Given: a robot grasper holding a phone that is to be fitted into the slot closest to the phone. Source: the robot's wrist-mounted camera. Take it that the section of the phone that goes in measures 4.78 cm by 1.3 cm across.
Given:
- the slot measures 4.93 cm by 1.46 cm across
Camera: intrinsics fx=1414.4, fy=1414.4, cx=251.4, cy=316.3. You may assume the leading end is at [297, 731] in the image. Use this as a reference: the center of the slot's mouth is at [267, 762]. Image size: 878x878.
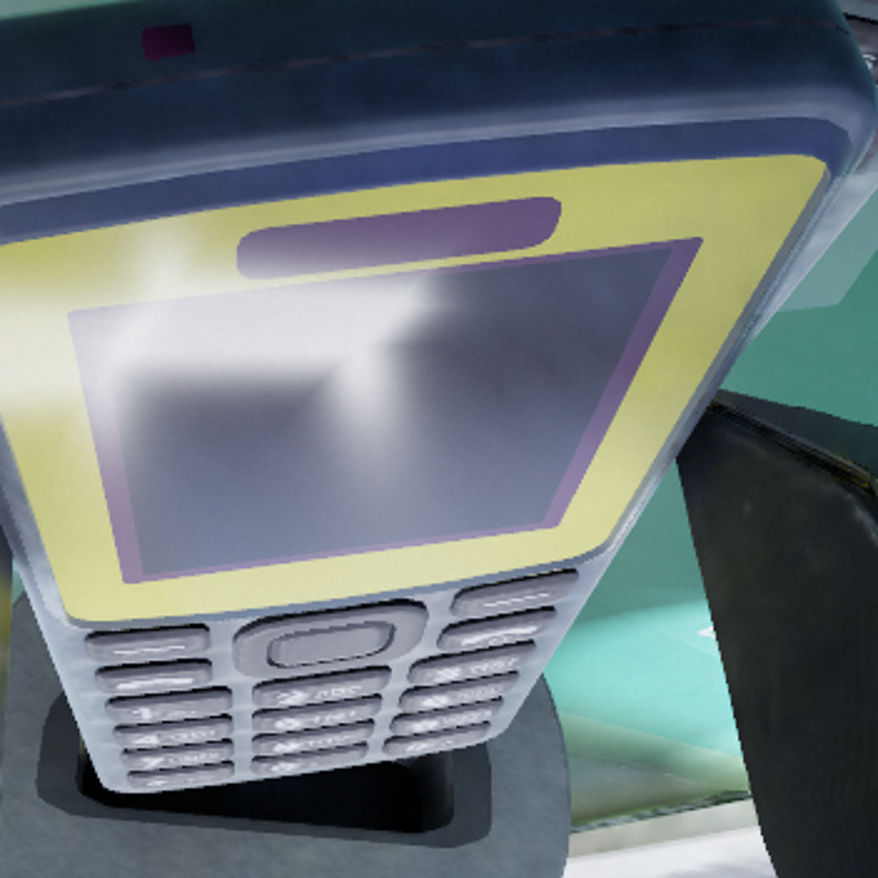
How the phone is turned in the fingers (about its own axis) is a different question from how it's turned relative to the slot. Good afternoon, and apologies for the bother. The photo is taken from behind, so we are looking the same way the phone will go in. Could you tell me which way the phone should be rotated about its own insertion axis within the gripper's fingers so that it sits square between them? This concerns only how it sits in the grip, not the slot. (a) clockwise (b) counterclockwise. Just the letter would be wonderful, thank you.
a

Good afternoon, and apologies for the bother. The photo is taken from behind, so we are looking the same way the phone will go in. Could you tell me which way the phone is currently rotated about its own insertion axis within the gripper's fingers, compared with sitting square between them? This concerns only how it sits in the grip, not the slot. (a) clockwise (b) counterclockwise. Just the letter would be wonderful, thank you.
b

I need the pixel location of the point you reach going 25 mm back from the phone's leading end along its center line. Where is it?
[305, 670]

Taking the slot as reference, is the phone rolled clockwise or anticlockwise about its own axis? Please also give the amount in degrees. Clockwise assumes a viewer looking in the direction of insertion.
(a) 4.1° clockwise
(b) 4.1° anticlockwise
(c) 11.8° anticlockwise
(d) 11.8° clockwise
c

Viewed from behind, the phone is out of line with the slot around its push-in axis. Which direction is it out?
Counterclockwise

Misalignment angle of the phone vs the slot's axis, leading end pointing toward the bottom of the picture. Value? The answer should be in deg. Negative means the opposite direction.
0.4

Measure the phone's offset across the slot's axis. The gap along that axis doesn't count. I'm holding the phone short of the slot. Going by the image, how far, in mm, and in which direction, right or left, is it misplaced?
1.9 mm, right

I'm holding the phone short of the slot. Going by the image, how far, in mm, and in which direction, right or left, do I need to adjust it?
1.9 mm, left

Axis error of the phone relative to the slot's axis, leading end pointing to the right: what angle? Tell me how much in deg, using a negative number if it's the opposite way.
4.8

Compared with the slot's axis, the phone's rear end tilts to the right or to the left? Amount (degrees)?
Left, 4.8°

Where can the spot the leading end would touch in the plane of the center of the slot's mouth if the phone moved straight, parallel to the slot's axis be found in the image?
[282, 763]
